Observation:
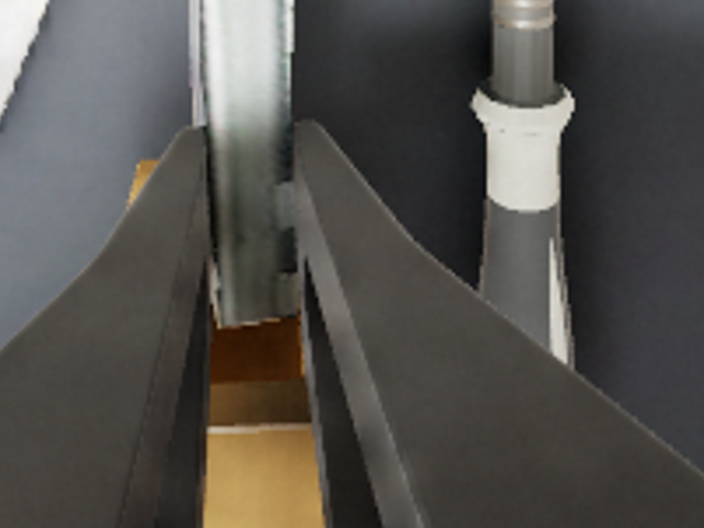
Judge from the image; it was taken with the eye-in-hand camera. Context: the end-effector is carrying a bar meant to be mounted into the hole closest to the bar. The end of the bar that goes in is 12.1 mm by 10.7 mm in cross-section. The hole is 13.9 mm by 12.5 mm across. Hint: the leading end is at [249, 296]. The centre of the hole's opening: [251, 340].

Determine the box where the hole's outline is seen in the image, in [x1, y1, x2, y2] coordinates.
[197, 300, 304, 384]
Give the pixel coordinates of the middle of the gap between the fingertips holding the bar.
[250, 164]
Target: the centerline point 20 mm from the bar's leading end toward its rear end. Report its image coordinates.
[245, 154]
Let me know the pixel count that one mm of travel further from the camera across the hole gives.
5.7
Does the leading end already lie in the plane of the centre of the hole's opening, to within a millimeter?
no
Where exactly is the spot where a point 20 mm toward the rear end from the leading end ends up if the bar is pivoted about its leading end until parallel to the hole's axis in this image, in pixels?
[242, 155]
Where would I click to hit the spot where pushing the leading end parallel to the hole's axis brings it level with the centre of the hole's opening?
[250, 316]
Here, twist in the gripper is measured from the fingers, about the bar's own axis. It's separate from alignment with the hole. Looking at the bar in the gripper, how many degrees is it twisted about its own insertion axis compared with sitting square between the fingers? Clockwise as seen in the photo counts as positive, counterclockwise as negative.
-10°
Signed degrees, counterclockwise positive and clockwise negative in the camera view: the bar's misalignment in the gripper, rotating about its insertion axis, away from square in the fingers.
10°
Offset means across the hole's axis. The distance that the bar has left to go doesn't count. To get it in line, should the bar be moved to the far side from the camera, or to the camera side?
To the camera side, 4 mm.
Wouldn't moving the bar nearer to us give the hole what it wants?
Yes
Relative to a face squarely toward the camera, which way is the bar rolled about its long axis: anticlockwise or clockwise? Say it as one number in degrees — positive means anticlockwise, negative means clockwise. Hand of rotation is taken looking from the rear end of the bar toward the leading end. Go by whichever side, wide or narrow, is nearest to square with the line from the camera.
10
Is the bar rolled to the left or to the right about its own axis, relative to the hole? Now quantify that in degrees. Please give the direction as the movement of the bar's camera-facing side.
right, 12°
